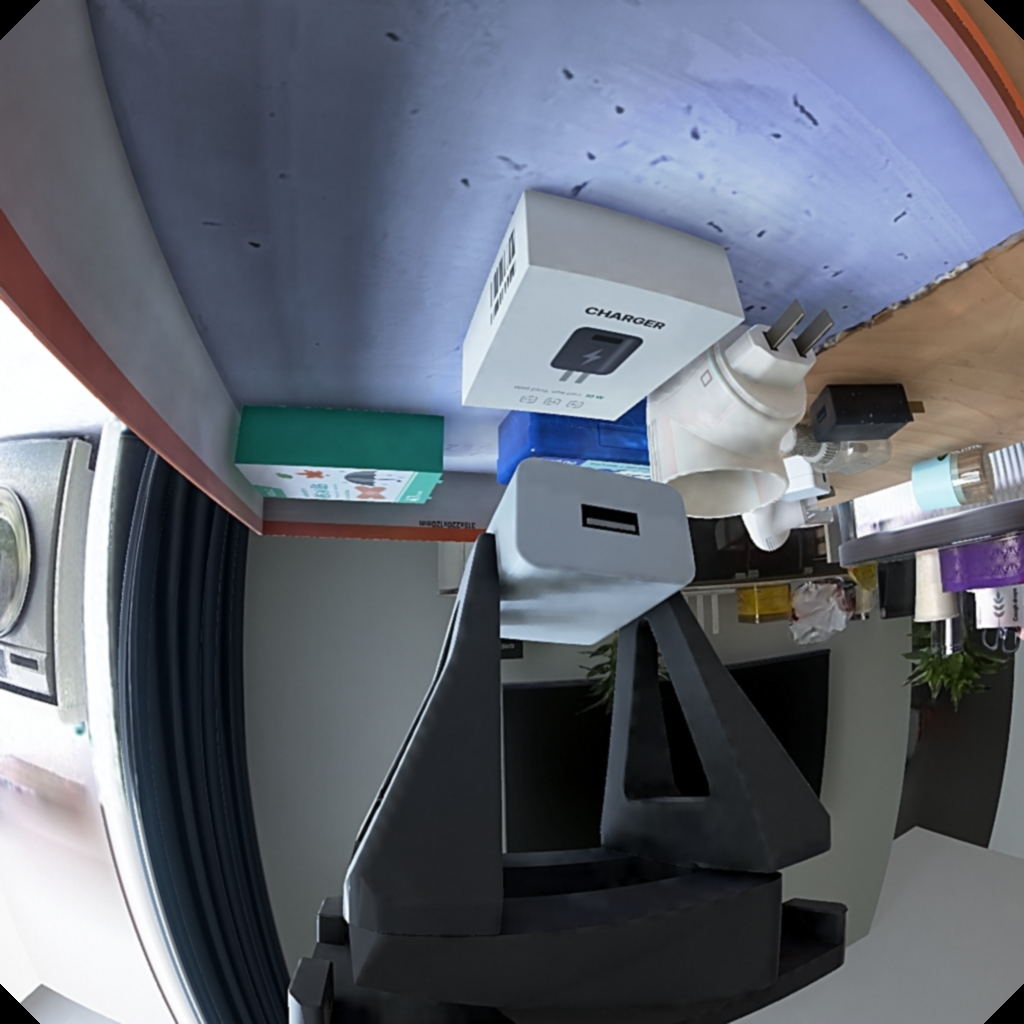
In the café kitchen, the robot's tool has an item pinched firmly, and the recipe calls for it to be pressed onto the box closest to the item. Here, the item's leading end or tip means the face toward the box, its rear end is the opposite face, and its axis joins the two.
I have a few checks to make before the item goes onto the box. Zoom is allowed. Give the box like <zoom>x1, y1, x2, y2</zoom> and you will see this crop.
<zoom>280, 90, 880, 690</zoom>
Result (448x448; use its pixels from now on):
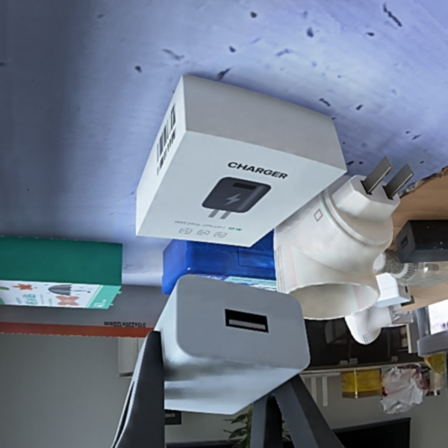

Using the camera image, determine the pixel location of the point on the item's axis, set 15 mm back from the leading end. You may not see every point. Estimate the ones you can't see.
(215, 364)

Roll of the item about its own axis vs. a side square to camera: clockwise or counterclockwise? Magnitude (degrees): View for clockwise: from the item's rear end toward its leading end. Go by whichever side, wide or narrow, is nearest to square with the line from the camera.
clockwise, 21.9°

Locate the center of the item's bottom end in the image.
(213, 322)

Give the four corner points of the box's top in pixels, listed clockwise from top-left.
(184, 129), (349, 171), (250, 247), (135, 236)

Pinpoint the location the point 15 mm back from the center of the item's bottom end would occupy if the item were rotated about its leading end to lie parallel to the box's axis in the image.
(215, 367)

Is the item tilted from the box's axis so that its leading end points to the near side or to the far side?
far side

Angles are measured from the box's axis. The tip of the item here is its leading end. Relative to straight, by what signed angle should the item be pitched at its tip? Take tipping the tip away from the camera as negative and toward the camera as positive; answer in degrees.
+19.7°

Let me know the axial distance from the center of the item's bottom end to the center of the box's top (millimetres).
43.7 mm

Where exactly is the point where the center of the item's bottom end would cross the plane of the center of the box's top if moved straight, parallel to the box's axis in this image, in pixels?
(207, 206)

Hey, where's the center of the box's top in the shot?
(227, 205)

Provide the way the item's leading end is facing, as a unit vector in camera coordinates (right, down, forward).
[0.02, -0.86, 0.51]

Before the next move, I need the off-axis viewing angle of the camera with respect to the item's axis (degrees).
60.6°

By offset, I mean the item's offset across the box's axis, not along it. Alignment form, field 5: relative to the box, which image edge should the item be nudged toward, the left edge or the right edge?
Right edge
